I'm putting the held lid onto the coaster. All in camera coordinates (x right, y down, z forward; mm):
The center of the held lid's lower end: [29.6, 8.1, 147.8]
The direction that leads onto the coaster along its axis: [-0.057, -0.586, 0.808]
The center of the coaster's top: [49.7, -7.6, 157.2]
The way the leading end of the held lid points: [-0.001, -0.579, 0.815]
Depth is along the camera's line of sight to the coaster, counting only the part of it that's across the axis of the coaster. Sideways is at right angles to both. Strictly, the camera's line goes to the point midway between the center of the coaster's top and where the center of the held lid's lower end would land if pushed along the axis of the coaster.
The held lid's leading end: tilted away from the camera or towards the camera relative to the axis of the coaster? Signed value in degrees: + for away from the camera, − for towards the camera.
2
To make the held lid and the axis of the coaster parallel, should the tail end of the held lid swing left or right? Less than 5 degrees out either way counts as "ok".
ok
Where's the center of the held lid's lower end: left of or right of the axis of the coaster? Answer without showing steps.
Left
